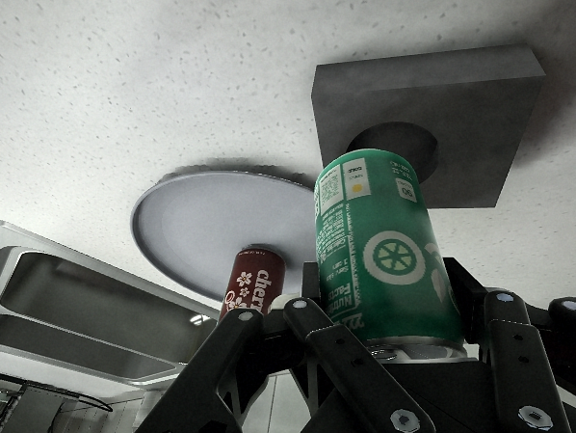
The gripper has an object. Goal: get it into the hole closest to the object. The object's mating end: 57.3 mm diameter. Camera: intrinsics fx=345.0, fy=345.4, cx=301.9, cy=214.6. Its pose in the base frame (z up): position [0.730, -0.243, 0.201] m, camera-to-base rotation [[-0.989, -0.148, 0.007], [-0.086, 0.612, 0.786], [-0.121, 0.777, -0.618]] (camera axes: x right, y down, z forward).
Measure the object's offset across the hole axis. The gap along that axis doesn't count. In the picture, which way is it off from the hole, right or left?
left
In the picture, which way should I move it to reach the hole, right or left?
right
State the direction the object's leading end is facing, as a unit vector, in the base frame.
[0.12, 0.04, -0.99]
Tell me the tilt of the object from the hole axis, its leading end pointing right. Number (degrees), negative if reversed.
-7.2
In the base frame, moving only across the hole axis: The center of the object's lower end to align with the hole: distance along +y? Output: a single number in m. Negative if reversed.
0.0021
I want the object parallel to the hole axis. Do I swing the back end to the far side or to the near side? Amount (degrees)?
Far side, 0.6°
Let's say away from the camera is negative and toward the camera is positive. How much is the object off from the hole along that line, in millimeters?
+6.8 mm
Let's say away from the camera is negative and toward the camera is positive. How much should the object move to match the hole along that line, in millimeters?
-6.8 mm
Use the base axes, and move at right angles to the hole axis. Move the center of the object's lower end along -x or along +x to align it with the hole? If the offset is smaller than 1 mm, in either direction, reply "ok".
-x
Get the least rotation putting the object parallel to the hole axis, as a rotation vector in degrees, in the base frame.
[-2, 7, 0]
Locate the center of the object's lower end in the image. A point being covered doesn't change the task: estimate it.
(363, 179)
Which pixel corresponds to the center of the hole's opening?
(391, 160)
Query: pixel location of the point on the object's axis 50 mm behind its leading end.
(374, 250)
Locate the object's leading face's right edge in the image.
(404, 174)
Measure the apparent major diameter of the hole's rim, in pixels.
96 px
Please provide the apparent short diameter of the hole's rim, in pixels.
70 px
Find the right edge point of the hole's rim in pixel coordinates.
(440, 157)
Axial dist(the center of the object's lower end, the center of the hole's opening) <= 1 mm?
No
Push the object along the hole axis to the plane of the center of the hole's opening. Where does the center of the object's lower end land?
(363, 153)
